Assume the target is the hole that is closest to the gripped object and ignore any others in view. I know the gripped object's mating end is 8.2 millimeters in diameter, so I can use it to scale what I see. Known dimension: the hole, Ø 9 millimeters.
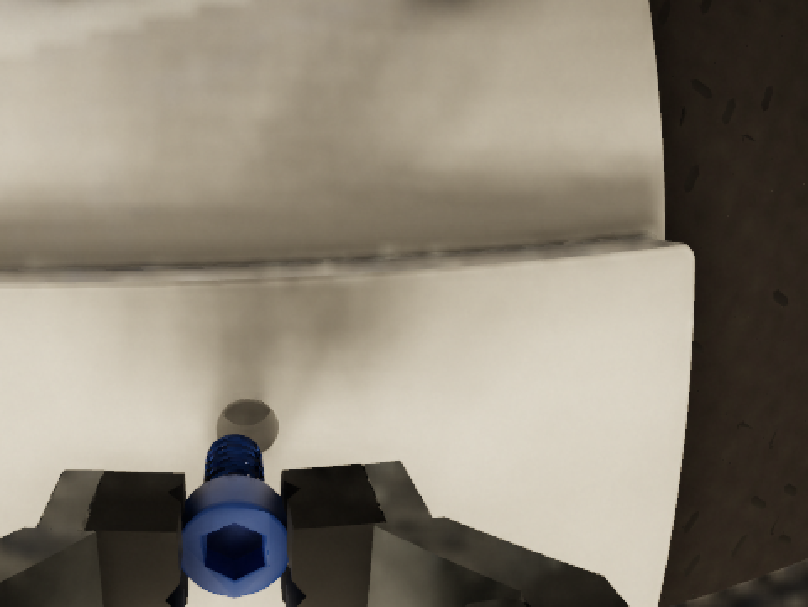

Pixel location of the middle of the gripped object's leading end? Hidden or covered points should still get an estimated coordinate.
(234, 458)
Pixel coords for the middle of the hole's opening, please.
(247, 427)
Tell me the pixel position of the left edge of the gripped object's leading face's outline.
(205, 459)
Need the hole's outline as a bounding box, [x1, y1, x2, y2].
[217, 399, 277, 455]
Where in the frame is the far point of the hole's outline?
(248, 455)
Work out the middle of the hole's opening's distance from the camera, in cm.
11.1 cm
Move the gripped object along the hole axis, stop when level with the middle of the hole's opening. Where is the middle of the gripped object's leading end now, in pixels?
(234, 454)
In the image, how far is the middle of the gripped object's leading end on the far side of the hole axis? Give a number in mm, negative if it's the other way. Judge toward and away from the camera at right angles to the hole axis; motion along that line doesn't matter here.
4
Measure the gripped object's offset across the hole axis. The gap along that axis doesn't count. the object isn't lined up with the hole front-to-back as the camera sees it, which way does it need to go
forward, toward the camera
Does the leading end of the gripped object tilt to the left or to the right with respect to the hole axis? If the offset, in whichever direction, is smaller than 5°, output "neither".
neither
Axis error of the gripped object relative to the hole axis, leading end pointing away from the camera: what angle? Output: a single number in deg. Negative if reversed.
-1
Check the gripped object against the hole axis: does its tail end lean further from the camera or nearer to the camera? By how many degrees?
further, 1°
